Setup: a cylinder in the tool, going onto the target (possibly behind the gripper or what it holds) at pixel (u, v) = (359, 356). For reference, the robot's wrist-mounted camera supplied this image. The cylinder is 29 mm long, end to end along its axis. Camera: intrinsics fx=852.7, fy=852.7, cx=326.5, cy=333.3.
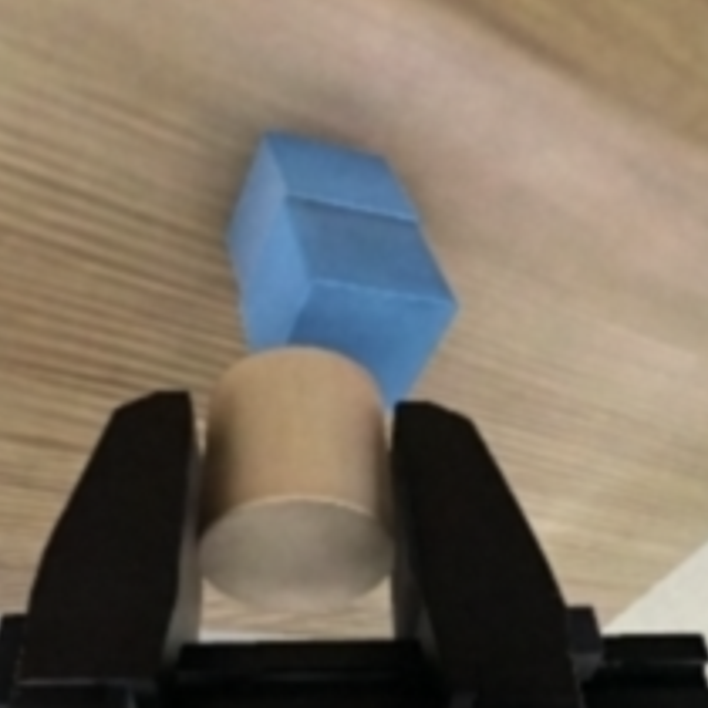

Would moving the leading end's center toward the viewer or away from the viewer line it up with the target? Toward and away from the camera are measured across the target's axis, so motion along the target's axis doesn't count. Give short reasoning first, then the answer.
Leading end at [296, 405], target at [359, 356]
Gap along the axis ≈ 11.7 mm
Pushed straight on, it lands at [283, 357]
Its miss has a component of 22.0 px toward the viewer
Scale that way ≈ 3.9 px/mm
Offset = 22.0 / 3.9 = 5.6 mm
=> away

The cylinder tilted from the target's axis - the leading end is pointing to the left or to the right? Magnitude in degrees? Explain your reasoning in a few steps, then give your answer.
Leading end at [296, 405]
20 mm back along its center line: [296, 505]
If it were straight, that would be at [323, 502]
The difference has a component of 26.2 px to the left
At about 6.71 px/mm, that's 26.2 / 6.71 = 3.9 mm
Its rear end leans asin(3.9 / 20) = 11° that way, so its leading end points to the right
=> right, 11 degrees
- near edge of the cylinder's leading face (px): [274, 345]
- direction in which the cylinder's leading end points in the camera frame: [-0.03, -0.68, 0.73]
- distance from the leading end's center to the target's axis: 14.1 mm
